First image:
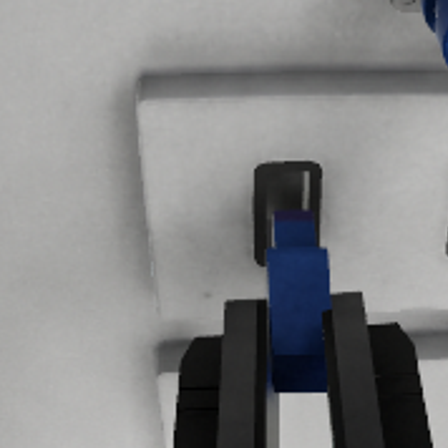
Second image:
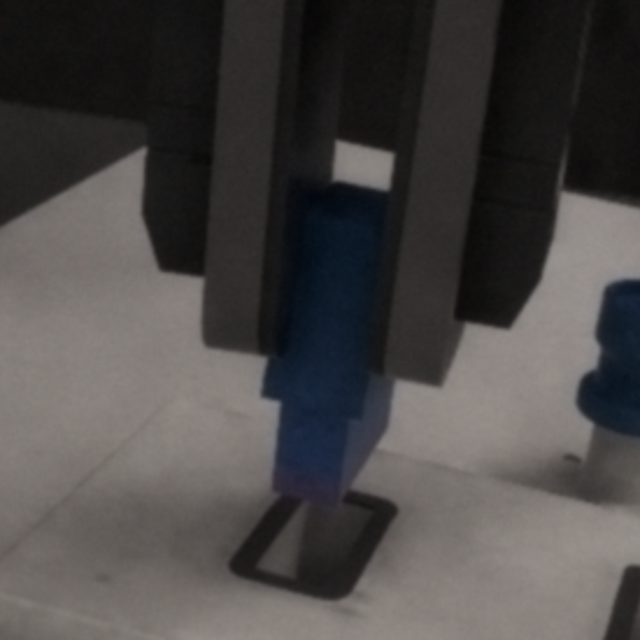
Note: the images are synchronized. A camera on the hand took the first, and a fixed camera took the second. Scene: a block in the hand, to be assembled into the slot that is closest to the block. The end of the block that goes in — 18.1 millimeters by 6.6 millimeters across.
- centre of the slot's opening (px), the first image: [287, 216]
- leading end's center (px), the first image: [291, 247]
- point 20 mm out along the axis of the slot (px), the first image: [295, 295]
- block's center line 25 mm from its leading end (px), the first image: [300, 364]
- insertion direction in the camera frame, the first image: [-0.11, -0.66, 0.74]
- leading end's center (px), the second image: [331, 459]
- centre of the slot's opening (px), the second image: [317, 535]
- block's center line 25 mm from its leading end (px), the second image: [363, 222]
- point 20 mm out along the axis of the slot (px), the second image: [348, 349]
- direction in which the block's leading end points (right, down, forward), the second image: [-0.13, 0.91, 0.38]
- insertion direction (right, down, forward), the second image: [-0.17, 0.93, 0.32]
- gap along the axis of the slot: 8 mm
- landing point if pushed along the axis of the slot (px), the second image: [319, 535]
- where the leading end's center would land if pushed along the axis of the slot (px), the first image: [288, 216]
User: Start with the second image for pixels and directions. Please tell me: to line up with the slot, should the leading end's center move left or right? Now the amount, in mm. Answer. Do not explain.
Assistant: 0 mm
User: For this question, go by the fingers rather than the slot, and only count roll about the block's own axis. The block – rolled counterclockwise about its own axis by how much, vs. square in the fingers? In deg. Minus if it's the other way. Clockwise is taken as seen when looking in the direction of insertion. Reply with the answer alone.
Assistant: -6
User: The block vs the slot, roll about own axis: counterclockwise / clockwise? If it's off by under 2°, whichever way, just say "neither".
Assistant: neither
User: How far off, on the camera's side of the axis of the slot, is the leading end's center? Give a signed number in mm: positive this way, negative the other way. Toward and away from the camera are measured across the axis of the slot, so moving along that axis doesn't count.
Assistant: 0
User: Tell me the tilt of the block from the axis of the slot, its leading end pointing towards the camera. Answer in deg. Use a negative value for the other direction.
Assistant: -4
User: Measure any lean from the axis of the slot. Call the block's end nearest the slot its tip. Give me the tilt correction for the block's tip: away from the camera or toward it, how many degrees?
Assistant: Toward the camera, 4°
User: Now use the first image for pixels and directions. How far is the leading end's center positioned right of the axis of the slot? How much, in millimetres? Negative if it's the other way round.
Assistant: 0
